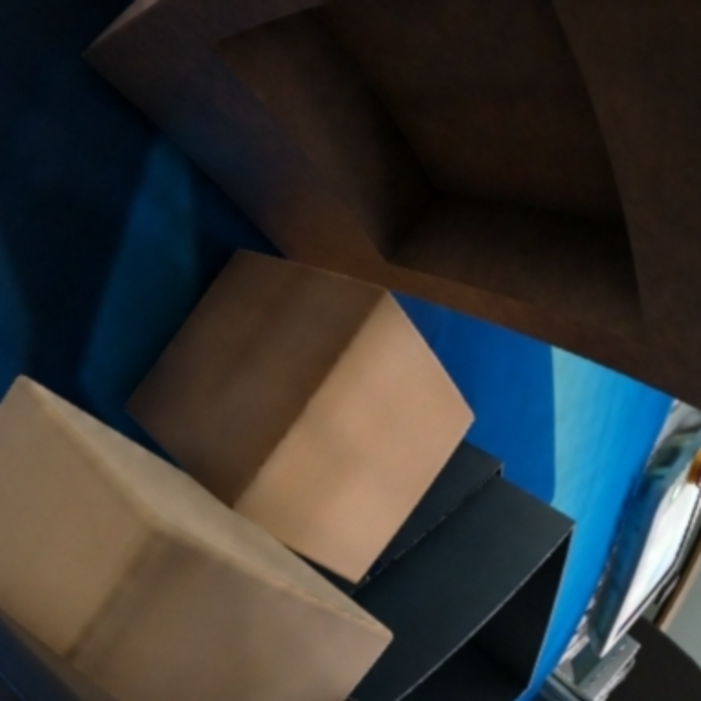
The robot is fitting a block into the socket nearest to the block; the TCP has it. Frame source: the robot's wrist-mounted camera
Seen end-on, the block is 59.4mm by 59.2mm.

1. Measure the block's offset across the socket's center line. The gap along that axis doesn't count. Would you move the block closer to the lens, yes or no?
Yes
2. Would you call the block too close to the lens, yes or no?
No
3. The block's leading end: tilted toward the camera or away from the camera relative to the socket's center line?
Away
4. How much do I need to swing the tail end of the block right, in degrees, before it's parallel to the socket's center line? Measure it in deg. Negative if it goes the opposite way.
-4
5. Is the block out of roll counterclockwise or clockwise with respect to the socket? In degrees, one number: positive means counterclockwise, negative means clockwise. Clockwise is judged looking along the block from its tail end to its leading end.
-1
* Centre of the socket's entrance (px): [435, 169]
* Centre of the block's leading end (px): [203, 501]
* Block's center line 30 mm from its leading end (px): [107, 635]
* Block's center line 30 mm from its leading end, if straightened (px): [100, 627]
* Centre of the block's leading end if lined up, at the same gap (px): [184, 506]
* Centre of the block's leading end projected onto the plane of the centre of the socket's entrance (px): [416, 215]
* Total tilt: 4 deg
